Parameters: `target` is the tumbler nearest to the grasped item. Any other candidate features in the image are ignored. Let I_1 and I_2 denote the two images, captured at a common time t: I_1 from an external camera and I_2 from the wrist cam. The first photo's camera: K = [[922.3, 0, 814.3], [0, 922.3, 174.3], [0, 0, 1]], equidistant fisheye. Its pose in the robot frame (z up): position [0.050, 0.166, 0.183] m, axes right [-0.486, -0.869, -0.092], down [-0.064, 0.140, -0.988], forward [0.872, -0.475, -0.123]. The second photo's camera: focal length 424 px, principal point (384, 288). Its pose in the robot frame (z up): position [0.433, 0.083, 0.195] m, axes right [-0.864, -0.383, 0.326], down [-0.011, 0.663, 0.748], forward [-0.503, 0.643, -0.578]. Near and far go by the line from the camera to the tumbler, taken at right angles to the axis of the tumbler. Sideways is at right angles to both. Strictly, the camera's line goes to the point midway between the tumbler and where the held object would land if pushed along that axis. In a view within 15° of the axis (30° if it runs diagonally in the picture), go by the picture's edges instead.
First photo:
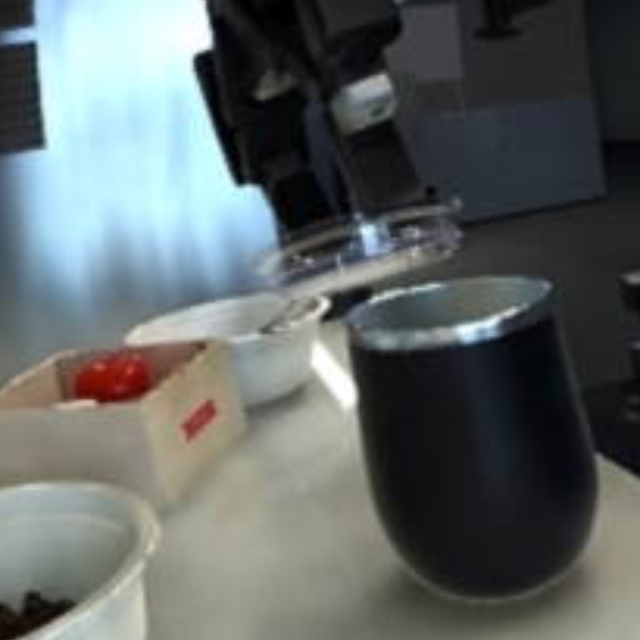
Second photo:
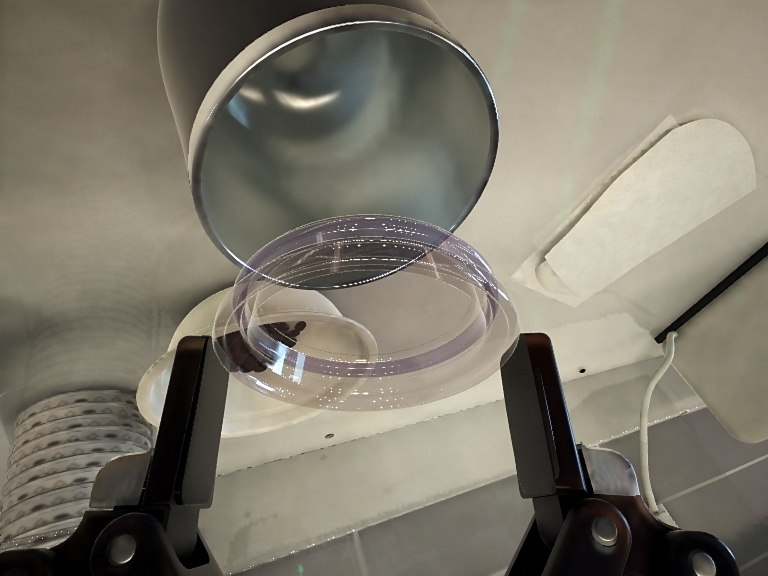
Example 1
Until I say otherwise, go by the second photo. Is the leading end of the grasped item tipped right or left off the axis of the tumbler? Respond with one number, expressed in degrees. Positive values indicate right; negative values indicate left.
16

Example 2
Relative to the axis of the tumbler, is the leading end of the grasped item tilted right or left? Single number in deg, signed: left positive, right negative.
-16

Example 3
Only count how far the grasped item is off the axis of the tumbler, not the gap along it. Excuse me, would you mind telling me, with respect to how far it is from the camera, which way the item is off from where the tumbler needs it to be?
Too far from the camera
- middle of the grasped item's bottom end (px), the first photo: (369, 277)
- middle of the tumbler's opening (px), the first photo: (448, 301)
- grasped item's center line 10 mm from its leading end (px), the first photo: (361, 249)
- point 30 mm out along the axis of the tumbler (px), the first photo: (435, 219)
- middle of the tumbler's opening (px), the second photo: (359, 190)
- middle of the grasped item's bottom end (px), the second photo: (367, 302)
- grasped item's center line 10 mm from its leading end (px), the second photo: (368, 332)
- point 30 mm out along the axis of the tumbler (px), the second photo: (400, 276)
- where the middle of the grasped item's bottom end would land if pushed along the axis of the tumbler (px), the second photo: (352, 265)
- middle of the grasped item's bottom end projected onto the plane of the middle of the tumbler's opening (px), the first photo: (376, 319)
